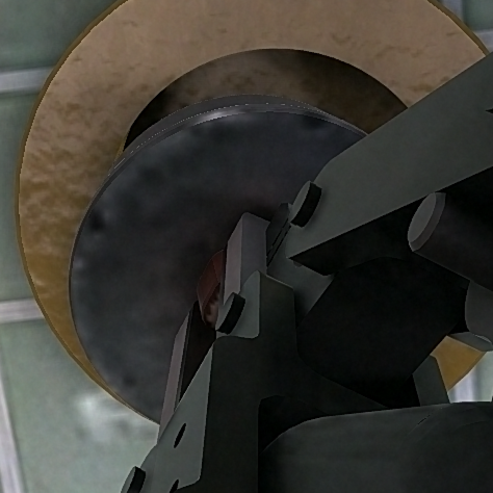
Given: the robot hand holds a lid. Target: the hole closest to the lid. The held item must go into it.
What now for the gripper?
Tilt the lid's rear end 9° left and 7° towards the camera, pivoting on its leading end. Move the lid 5 mm right and 3 mm towards the camera. Then push it straight in.
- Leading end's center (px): [244, 242]
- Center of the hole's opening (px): [275, 218]
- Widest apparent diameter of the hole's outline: 341 px
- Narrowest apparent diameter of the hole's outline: 323 px
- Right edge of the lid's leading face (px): [395, 237]
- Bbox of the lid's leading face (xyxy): [87, 93, 396, 375]
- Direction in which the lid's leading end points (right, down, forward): [-0.13, -0.40, 0.91]
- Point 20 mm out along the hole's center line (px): [275, 254]
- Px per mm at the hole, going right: 5.5
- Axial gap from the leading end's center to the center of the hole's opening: 7 mm
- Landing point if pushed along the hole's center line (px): [244, 231]
